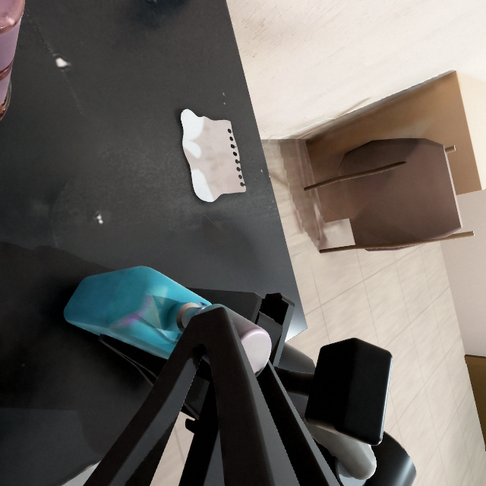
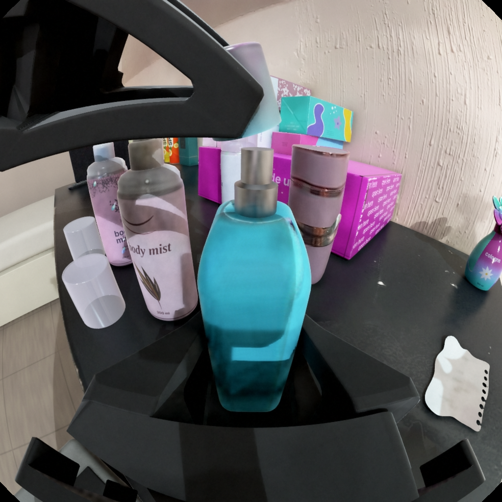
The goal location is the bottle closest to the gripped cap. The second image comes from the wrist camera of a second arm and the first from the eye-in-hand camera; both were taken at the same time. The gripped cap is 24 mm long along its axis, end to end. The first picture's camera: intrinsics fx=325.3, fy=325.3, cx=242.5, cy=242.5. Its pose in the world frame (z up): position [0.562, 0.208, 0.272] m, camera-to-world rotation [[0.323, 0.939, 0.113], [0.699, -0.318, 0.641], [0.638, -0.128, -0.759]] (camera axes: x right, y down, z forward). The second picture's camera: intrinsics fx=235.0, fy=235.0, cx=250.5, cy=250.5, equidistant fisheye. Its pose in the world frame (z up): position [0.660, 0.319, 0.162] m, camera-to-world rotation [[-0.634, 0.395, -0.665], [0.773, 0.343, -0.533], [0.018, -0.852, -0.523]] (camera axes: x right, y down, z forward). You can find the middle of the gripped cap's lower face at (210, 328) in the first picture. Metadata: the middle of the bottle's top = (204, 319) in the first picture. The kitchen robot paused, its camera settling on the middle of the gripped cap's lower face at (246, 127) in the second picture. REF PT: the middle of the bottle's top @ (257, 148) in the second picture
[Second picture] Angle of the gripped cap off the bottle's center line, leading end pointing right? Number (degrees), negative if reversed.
16
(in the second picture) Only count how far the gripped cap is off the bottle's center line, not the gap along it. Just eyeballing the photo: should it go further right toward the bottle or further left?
It should go further right.
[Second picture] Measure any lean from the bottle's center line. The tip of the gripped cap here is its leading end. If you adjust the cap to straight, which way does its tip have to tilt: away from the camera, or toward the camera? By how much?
Toward the camera, 13 degrees
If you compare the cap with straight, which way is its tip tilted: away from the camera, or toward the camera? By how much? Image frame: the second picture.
Away from the camera, 13 degrees
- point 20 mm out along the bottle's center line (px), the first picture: (233, 322)
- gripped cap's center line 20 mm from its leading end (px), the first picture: (243, 352)
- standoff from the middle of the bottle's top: 7 mm
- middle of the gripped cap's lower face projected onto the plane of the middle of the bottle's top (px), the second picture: (246, 148)
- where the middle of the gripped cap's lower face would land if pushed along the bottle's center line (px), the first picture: (202, 327)
